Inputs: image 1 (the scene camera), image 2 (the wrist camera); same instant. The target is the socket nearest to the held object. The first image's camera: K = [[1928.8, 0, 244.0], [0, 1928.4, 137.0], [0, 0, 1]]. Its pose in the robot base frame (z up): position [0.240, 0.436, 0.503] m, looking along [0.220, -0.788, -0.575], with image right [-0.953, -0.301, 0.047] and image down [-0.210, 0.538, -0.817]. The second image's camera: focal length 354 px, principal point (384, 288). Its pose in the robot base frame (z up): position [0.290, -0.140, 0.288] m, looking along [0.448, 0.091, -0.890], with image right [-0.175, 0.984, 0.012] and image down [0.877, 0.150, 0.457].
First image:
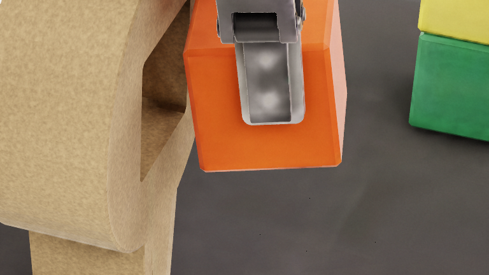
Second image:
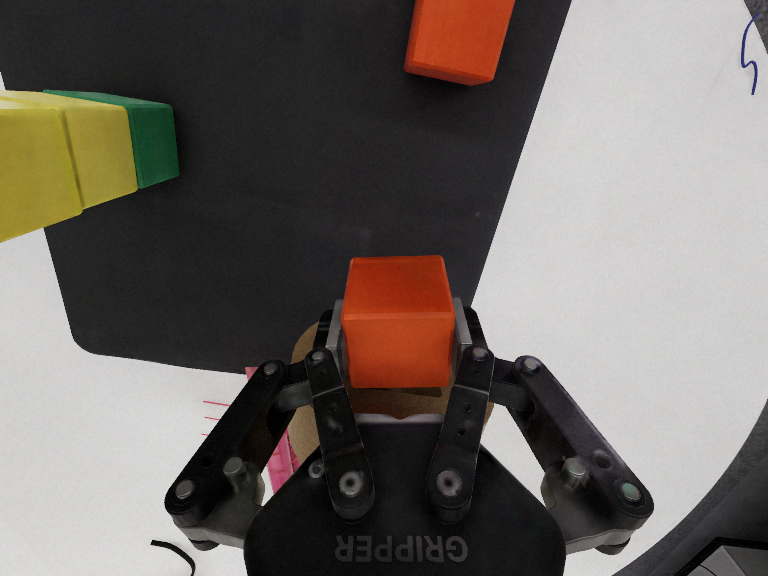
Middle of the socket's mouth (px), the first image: (165, 89)
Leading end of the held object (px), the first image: (198, 78)
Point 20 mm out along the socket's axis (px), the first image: (218, 100)
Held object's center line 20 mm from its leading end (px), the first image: (254, 75)
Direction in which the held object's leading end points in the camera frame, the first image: [-0.99, 0.05, 0.13]
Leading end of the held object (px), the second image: (399, 353)
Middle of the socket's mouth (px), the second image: (395, 361)
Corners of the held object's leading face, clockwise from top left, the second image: (359, 324), (438, 323), (448, 388), (351, 389)
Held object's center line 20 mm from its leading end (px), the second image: (398, 327)
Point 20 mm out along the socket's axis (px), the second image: (401, 334)
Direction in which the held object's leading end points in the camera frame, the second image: [0.04, 0.80, 0.60]
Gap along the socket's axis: 12 mm
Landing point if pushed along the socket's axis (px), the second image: (394, 369)
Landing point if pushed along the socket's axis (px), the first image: (166, 71)

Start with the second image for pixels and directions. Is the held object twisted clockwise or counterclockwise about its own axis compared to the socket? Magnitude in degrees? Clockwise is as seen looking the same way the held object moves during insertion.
Clockwise, 1 deg

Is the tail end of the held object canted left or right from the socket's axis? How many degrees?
Left, 10 deg

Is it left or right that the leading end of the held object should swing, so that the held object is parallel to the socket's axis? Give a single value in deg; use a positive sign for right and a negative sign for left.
-10

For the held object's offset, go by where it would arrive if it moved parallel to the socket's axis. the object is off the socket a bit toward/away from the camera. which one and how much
toward, 7 mm

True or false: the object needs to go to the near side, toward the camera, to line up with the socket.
False

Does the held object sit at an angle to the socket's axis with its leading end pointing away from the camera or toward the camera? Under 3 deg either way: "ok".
Away

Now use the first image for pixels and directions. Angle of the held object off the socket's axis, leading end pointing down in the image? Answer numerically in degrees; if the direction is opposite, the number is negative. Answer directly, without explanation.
15

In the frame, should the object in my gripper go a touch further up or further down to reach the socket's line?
down

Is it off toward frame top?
Yes
